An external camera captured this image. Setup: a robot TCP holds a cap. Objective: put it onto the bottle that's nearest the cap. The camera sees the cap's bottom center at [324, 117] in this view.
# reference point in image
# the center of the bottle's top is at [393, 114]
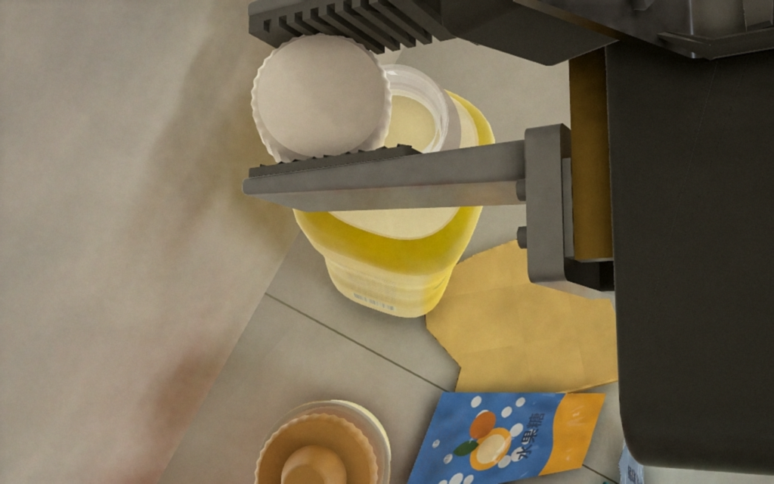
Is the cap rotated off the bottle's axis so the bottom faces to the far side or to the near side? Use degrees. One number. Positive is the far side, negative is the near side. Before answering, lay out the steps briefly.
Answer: If it were straight, the cap would be seen about 19° from end-on
It's seen about 18° from end-on
Its top leans 19 - 18 = 1° to the near side, so its bottom points to the far side
Final answer: 1

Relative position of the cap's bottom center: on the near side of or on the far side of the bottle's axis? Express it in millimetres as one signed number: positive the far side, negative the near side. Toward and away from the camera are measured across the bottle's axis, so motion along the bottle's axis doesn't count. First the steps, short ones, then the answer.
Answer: Bottom at [324, 117], bottle at [393, 114]
Gap along the axis ≈ 4.4 mm
Pushed straight on, it lands at [325, 123]
Its miss has a component of 0.1 px to the near side
Scale that way ≈ 4.07 px/mm
Offset = 0.1 / 4.07 = 0.0 mm
Final answer: 0.0
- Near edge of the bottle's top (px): [400, 166]
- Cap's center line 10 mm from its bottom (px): [322, 103]
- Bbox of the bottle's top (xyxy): [339, 64, 446, 166]
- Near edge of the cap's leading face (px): [332, 181]
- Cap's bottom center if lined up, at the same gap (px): [393, 108]
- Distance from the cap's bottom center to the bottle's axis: 16.0 mm
